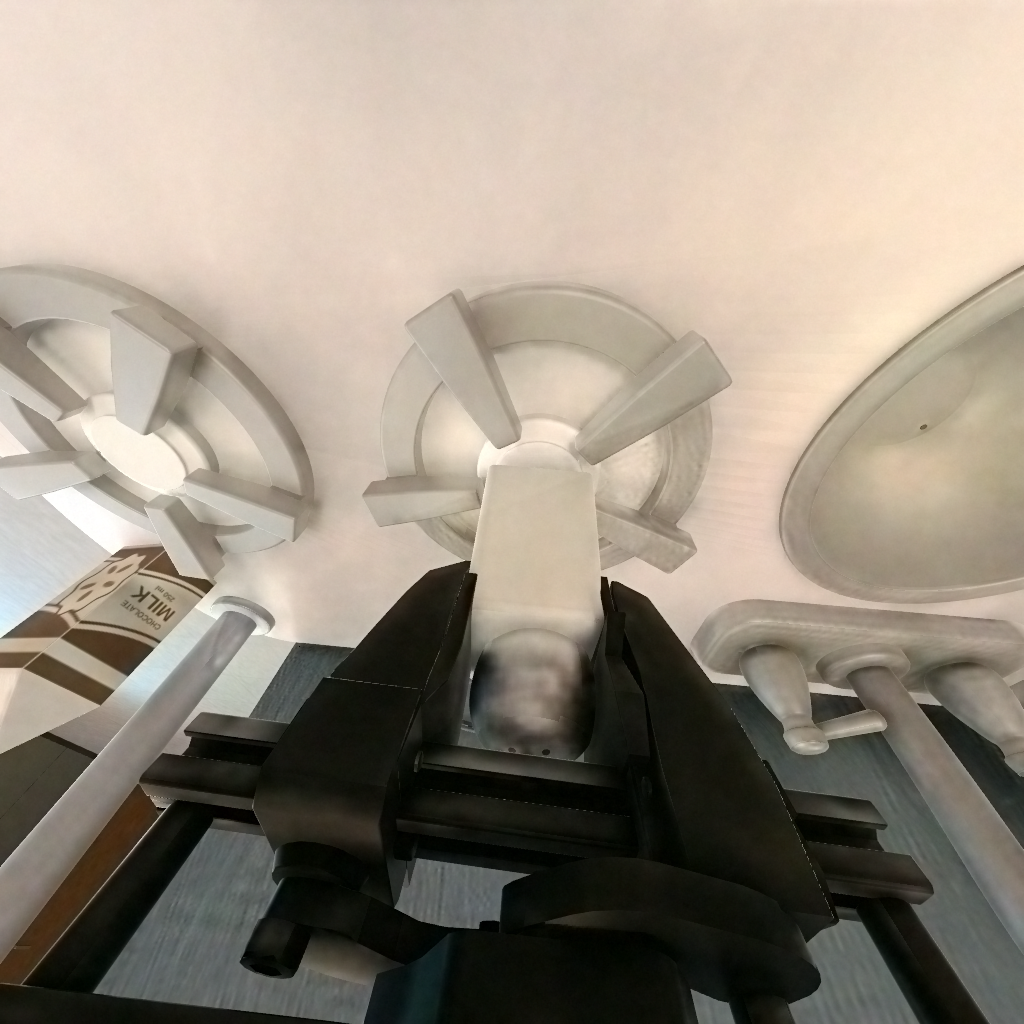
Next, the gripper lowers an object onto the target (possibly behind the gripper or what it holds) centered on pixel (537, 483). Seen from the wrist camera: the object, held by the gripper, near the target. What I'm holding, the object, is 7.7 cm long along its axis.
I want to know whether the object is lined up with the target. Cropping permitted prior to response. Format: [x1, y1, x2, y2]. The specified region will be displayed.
[340, 390, 790, 840]
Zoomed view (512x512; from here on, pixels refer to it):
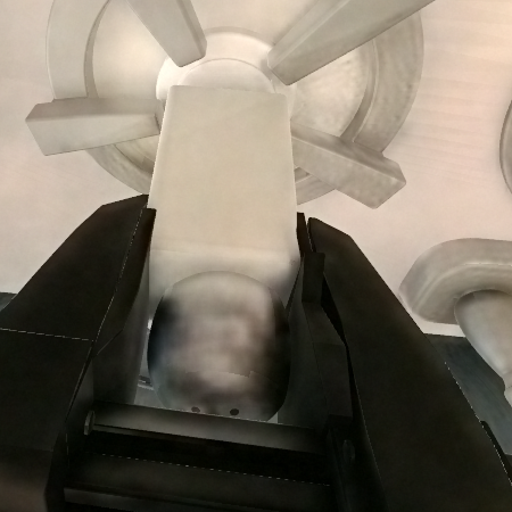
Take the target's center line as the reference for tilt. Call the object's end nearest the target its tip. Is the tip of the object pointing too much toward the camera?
No
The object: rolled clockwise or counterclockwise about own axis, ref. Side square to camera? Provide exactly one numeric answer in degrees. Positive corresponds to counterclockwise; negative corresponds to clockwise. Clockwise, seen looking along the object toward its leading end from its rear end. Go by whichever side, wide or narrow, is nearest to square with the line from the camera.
-3
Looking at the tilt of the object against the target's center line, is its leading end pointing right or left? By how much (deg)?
0 degrees
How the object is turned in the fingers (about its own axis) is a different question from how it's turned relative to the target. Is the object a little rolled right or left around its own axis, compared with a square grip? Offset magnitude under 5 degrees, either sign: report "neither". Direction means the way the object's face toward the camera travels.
neither
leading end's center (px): [223, 137]
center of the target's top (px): [224, 106]
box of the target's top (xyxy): [174, 59, 277, 145]
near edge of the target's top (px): [227, 59]
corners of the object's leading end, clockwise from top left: [168, 83], [289, 93], [269, 183], [167, 174]
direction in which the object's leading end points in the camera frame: [0.09, -0.58, 0.81]
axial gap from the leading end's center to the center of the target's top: 18.2 mm
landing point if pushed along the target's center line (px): [225, 104]
